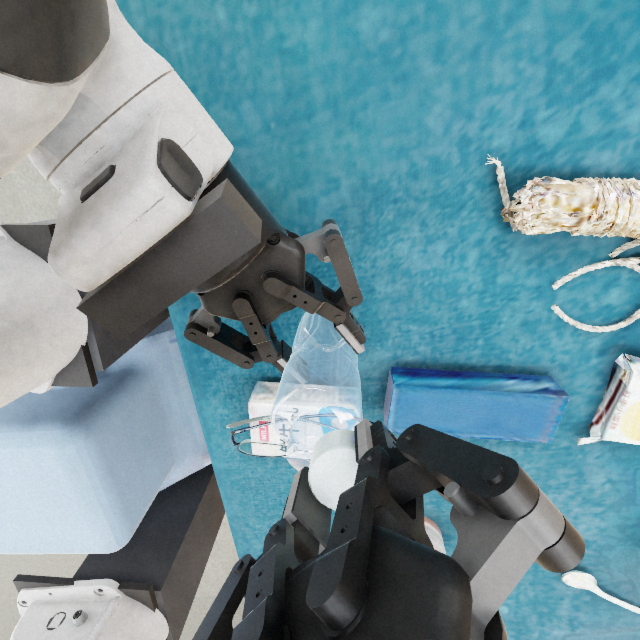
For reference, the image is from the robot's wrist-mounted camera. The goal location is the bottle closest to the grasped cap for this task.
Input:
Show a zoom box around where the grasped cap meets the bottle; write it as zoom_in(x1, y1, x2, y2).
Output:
zoom_in(210, 330, 440, 560)
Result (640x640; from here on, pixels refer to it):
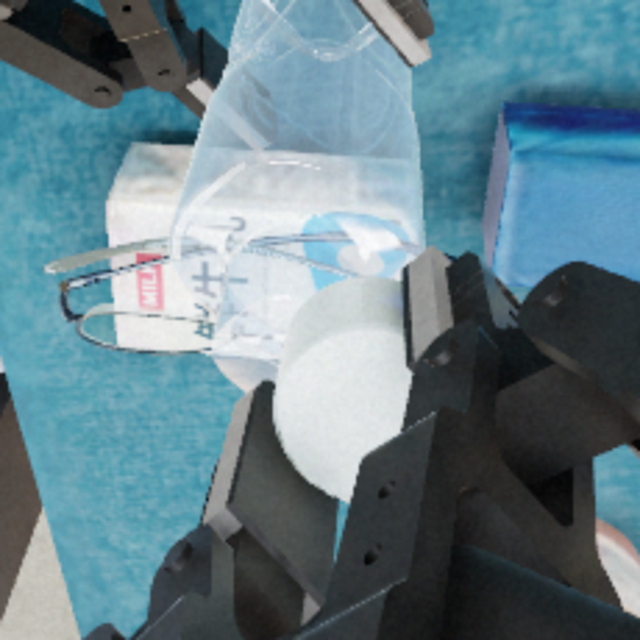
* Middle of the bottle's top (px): (284, 355)
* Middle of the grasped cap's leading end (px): (375, 362)
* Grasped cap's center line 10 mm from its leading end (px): (374, 392)
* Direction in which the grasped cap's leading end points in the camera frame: [0.08, -0.16, 0.98]
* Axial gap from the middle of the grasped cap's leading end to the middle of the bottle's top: 5.7 mm
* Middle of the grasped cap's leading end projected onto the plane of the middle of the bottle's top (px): (375, 341)
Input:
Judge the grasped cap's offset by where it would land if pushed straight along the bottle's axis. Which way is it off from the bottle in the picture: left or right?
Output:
Right
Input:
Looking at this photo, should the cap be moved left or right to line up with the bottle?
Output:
It should be moved left.
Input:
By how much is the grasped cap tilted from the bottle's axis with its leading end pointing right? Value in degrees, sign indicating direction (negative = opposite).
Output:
1
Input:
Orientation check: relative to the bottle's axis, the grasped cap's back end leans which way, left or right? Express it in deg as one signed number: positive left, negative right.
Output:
1
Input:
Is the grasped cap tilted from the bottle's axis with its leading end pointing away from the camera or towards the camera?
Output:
Away
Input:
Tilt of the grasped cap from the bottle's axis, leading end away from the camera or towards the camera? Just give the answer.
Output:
Away
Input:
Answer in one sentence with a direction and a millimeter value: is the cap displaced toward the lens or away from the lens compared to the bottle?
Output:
It is displaced 5.6 mm toward the lens.
